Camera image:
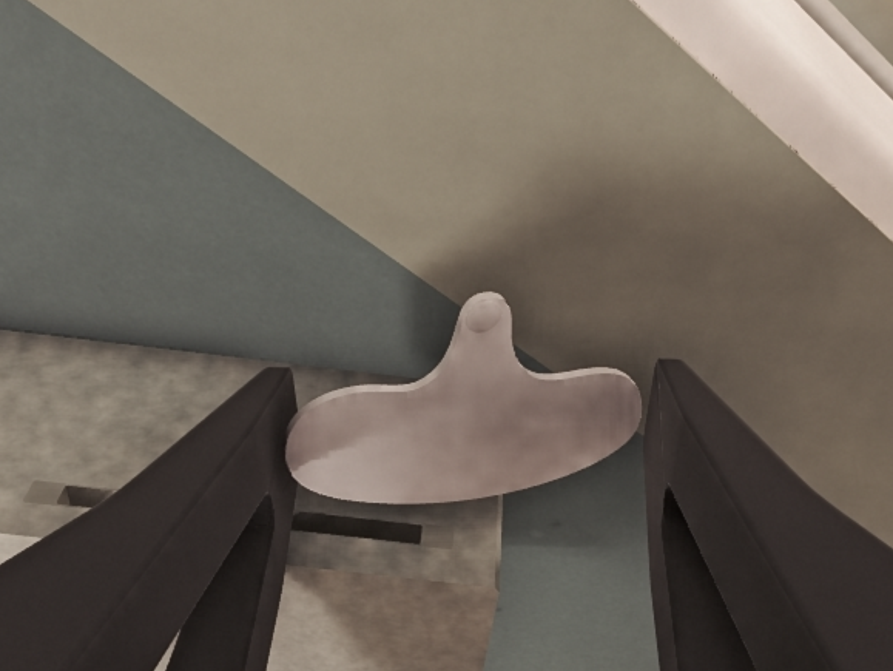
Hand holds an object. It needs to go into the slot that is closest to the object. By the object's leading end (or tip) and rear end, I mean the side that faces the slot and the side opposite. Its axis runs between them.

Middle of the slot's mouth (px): (242, 514)
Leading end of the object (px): (462, 497)
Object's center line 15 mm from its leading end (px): (475, 391)

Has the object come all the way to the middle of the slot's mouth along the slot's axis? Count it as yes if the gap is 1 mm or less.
No
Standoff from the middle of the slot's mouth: 8.7 mm
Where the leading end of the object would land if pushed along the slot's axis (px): (455, 543)

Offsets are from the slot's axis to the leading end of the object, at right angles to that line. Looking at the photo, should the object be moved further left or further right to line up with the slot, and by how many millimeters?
Further left, 26.6 mm

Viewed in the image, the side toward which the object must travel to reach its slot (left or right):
Left

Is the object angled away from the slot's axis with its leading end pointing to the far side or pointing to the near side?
Near side

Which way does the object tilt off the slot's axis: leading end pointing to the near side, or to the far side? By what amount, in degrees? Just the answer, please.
12° to the near side

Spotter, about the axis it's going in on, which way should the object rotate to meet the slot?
Clockwise

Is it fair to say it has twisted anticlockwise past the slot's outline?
Yes

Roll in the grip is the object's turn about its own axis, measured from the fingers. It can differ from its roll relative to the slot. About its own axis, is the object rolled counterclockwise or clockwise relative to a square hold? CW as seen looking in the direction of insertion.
Counterclockwise

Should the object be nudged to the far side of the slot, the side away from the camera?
Yes

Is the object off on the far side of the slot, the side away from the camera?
No
